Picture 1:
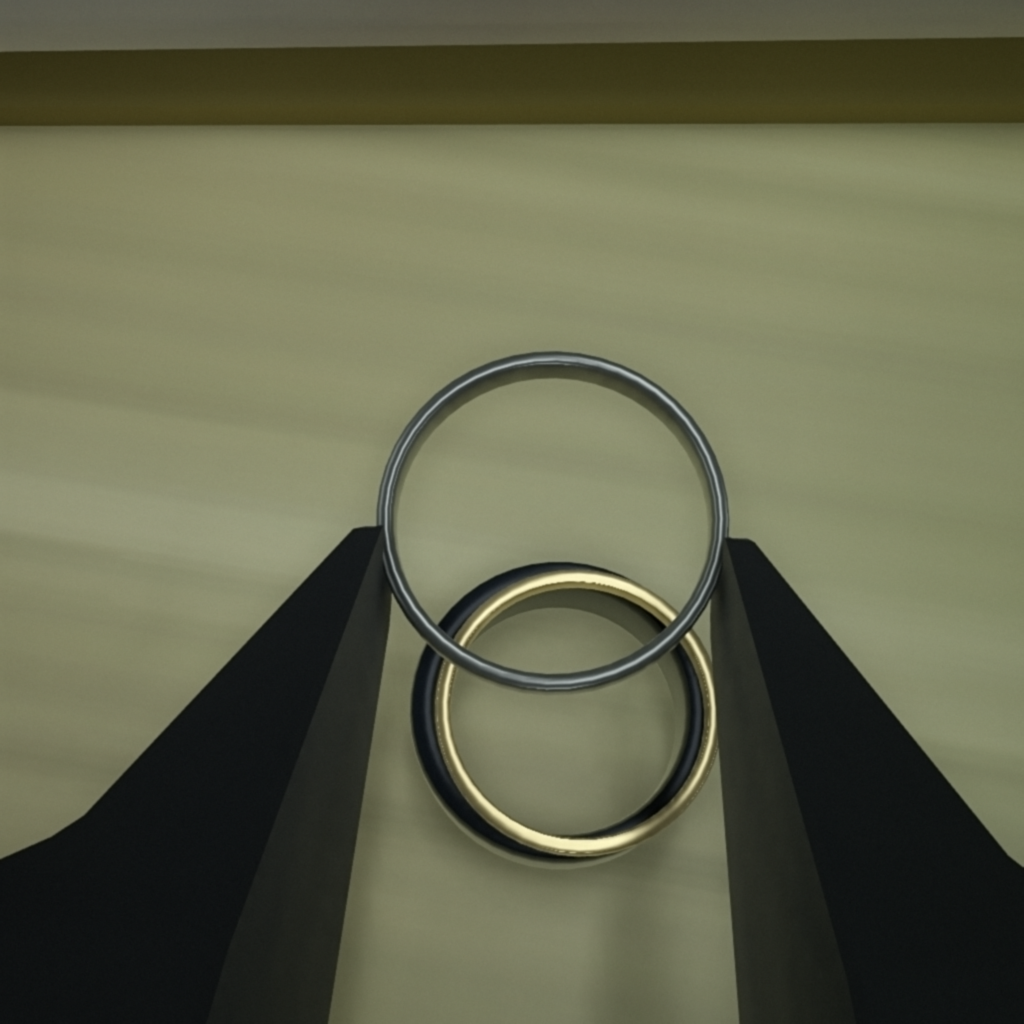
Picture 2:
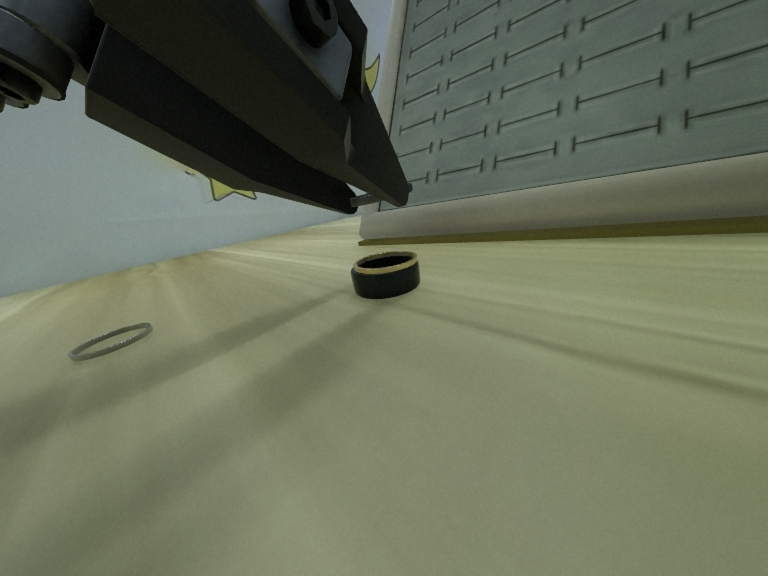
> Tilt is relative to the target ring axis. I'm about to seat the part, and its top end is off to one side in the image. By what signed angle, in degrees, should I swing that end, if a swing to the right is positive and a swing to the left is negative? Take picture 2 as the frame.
4°
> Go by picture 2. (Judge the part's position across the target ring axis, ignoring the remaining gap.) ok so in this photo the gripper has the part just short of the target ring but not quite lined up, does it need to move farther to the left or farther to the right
farther to the left
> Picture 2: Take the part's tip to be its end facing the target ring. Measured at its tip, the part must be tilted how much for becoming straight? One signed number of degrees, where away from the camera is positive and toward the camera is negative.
-4°
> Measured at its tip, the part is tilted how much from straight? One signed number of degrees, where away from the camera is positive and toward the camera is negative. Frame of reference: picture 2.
+4°
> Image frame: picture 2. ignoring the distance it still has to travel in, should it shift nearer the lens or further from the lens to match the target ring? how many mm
nearer the lens, 7.4 mm
